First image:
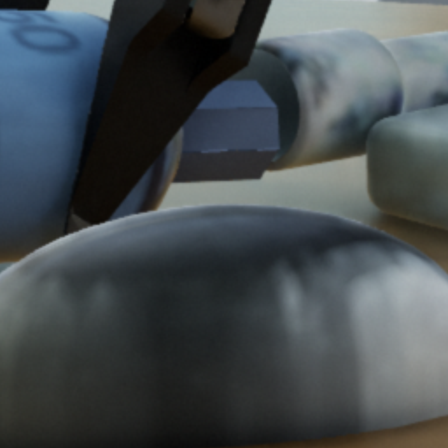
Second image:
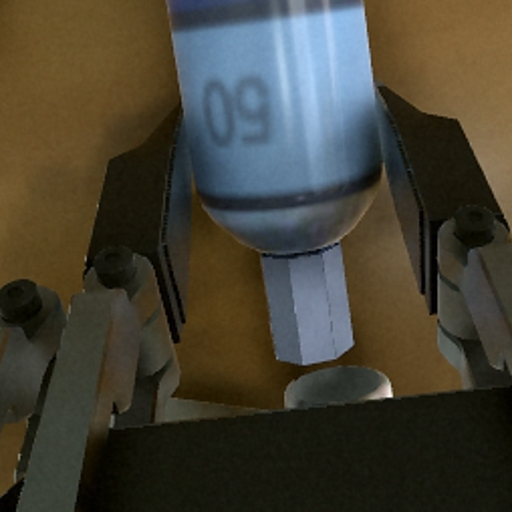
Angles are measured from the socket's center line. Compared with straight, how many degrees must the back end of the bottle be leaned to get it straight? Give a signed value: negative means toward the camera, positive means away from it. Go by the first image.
+2°
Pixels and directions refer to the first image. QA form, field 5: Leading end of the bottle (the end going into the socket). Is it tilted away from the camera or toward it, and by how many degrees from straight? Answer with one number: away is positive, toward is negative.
2°
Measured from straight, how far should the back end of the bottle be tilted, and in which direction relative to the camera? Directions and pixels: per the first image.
2°, away from the camera
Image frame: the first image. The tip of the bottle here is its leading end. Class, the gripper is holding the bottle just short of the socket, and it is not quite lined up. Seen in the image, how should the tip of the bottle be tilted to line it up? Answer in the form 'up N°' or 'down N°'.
up 6°
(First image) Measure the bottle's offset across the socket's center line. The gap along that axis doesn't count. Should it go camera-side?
No.
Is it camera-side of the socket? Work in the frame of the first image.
Yes.
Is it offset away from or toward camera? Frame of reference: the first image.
Toward
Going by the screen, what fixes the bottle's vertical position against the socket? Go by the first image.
Bring it higher
